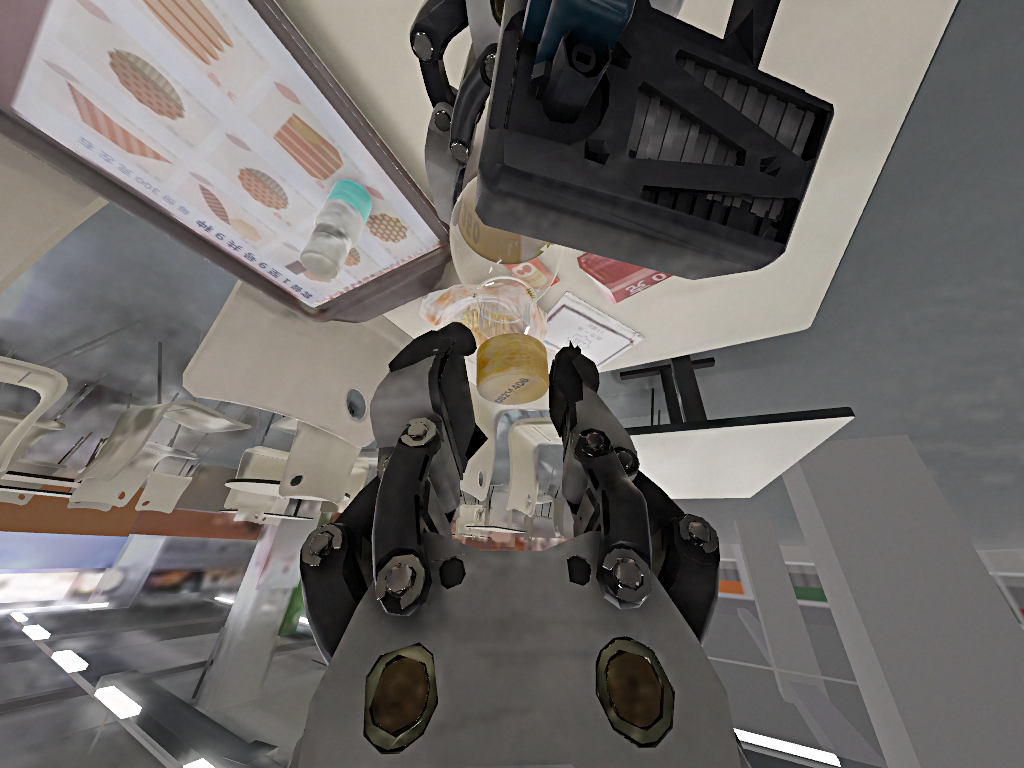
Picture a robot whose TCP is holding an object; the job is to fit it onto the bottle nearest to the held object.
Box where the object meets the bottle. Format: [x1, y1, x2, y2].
[430, 270, 590, 430]
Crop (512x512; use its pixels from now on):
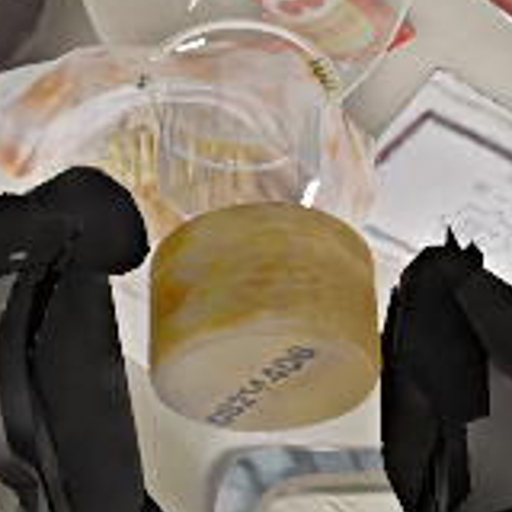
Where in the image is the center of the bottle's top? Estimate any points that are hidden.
(237, 186)
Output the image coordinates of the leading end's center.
(261, 270)
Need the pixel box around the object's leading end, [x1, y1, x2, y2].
[149, 199, 373, 329]
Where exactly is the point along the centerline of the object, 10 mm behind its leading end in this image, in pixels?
(263, 336)
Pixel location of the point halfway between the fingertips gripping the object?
(262, 293)
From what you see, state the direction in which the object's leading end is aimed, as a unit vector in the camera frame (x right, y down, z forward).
[-0.03, -0.87, 0.49]
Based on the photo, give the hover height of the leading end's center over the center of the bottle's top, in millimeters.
16.0 mm
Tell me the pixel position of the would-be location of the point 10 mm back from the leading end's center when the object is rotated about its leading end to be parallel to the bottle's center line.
(259, 336)
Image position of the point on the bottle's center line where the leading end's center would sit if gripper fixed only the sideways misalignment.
(231, 281)
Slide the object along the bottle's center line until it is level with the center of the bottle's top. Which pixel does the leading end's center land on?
(265, 174)
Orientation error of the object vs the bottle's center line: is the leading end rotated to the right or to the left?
left
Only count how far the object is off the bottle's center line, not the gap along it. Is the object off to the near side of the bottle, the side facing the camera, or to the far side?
near
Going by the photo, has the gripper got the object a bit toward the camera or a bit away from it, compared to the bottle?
A bit toward the camera, 2.8 mm.
